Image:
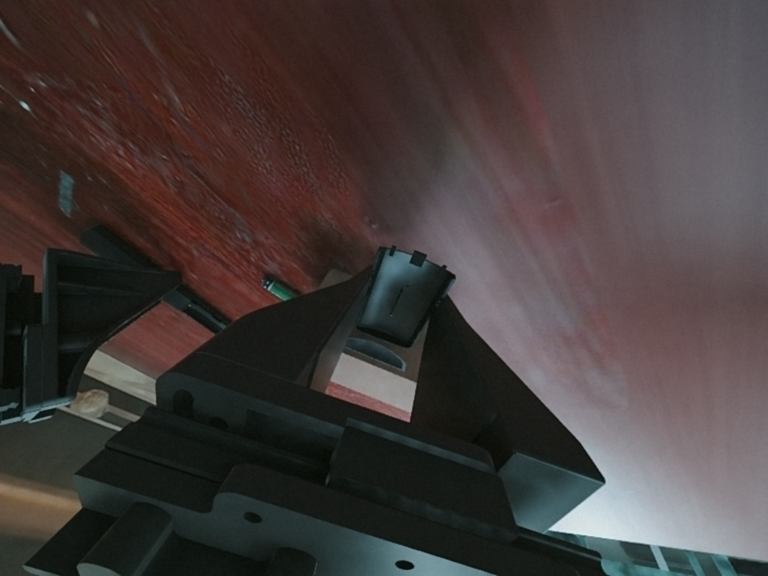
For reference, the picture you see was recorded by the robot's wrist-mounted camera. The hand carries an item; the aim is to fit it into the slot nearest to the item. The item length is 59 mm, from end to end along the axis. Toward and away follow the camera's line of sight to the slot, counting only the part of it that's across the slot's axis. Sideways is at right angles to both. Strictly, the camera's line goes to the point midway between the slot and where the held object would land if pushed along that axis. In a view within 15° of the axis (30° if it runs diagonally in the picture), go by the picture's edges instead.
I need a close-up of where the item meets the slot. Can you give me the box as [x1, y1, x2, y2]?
[300, 210, 500, 410]
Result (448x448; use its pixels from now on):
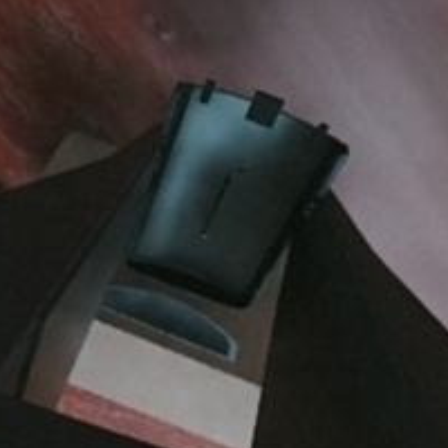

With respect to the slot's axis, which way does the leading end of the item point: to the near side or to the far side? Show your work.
Leading end at [185, 282]
50 mm back along its center line: [252, 137]
If it were straight, that would be at [263, 148]
The difference has a component of 5.1 px to the far side
At about 2.81 px/mm, that's 5.1 / 2.81 = 1.8 mm
Its tail end leans asin(1.8 / 50) = 2° that way, so its leading end points to the near side
Answer: near side

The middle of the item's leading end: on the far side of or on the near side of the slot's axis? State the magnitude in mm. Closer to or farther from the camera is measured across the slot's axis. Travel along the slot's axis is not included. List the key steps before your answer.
Leading end at [185, 282], slot at [167, 315]
Gap along the axis ≈ 14.1 mm
Pushed straight in, it lands at [169, 309]
Its miss has a component of 5.8 px to the far side
Scale that way ≈ 3.0 px/mm
Offset = 5.8 / 3.0 = 1.9 mm
Answer: 1.9 mm to the far side

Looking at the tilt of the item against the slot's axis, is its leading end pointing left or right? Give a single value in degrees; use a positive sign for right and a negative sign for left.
+3

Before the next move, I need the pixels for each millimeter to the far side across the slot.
3.0

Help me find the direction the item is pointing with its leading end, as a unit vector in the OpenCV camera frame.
[-0.28, 0.73, 0.63]

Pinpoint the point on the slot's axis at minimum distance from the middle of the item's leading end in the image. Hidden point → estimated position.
[183, 288]
